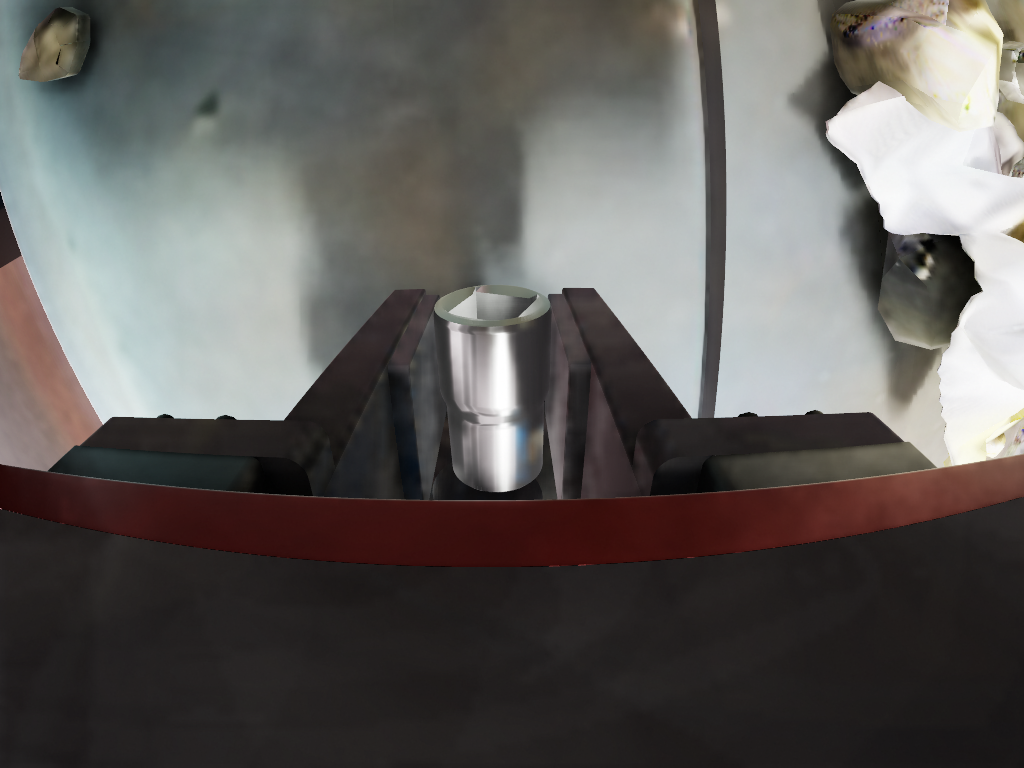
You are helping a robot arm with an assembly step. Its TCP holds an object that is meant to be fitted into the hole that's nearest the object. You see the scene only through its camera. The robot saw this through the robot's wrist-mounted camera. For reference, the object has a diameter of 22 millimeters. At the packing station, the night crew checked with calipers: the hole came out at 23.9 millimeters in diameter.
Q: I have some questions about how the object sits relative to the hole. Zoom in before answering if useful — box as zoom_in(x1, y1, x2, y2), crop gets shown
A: zoom_in(320, 230, 700, 610)
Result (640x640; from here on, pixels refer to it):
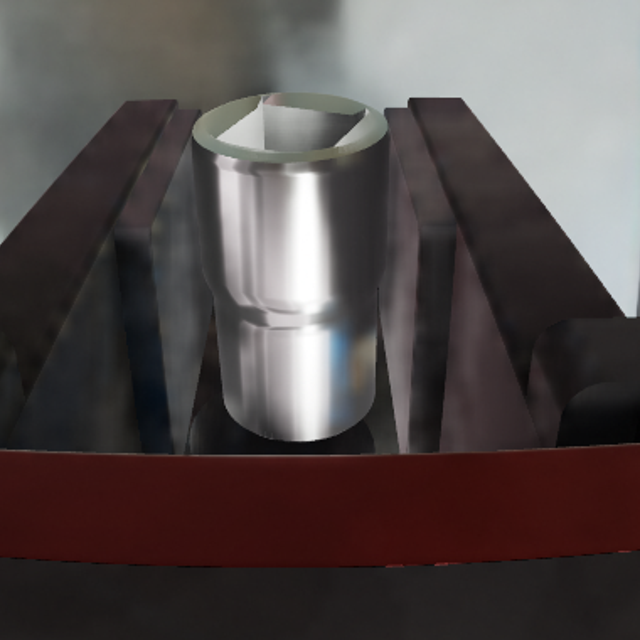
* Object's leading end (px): (299, 395)
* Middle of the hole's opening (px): (282, 441)
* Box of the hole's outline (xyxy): [189, 379, 374, 513]
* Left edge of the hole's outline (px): (190, 427)
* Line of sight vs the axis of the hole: 45°
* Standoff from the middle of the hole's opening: 3 mm
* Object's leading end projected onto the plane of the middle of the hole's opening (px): (296, 413)
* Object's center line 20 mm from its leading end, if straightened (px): (318, 269)
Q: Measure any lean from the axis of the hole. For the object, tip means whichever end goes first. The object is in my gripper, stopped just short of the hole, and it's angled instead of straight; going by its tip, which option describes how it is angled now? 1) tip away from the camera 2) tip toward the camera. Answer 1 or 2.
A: 2
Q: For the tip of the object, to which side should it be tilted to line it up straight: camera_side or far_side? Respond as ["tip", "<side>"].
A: ["tip", "far_side"]
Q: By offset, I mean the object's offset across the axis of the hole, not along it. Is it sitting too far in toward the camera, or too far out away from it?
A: Too far out away from it
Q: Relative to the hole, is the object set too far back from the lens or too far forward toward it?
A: Too far back from the lens, 6 mm.
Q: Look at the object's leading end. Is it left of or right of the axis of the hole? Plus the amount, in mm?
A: 1 mm right
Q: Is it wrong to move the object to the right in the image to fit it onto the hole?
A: Yes
